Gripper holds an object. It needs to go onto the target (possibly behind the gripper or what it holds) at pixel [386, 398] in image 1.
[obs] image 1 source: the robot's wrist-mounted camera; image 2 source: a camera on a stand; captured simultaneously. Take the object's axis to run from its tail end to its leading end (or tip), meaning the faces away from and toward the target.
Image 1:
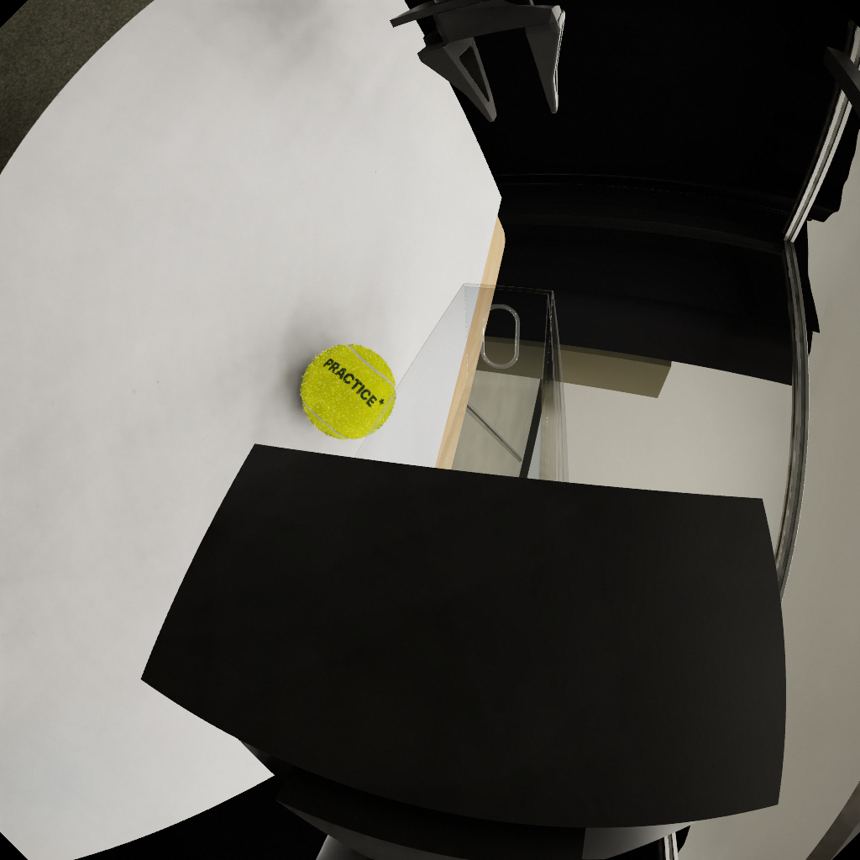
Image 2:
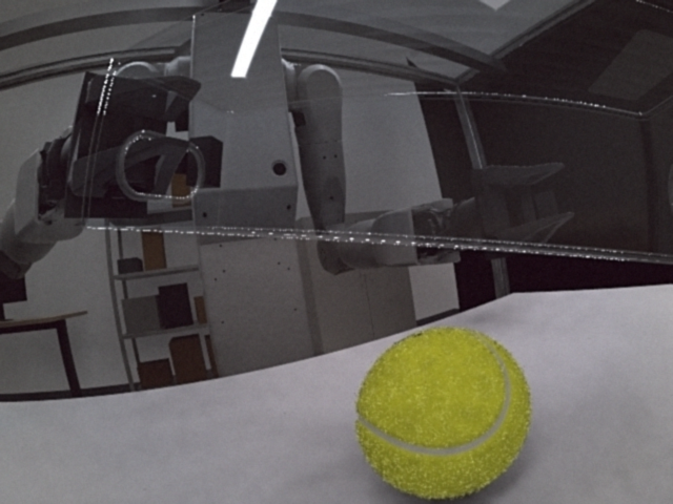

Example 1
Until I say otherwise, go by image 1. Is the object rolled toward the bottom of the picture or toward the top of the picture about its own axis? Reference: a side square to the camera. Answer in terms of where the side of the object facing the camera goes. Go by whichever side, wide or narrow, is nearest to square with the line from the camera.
down
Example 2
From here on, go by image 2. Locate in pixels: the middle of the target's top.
(434, 332)
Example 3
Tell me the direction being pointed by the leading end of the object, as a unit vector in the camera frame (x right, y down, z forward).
[-0.04, 1.00, 0.07]
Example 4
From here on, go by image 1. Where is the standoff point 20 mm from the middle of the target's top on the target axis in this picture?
(413, 403)
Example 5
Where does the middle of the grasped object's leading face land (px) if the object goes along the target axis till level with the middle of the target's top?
(388, 402)
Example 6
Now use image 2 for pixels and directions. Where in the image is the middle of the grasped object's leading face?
(420, 240)
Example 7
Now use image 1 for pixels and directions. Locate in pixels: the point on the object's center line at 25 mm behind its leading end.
(472, 413)
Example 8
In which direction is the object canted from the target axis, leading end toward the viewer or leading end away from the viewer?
toward
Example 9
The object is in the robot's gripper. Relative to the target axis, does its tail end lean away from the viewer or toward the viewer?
away
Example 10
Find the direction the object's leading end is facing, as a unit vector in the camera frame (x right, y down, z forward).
[-0.97, -0.09, 0.23]
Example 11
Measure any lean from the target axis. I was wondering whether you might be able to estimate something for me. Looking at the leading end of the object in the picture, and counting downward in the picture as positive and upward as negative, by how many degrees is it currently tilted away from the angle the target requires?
+5°
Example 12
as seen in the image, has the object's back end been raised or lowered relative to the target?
it's been raised.
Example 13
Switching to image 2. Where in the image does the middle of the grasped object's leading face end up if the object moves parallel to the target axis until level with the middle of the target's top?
(434, 334)
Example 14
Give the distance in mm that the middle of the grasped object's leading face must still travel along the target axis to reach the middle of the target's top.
33 mm
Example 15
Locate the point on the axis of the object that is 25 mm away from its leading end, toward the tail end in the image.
(423, 167)
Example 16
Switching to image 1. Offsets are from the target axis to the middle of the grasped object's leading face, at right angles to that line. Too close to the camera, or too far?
Too far.
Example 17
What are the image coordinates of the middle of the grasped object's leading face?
(432, 410)
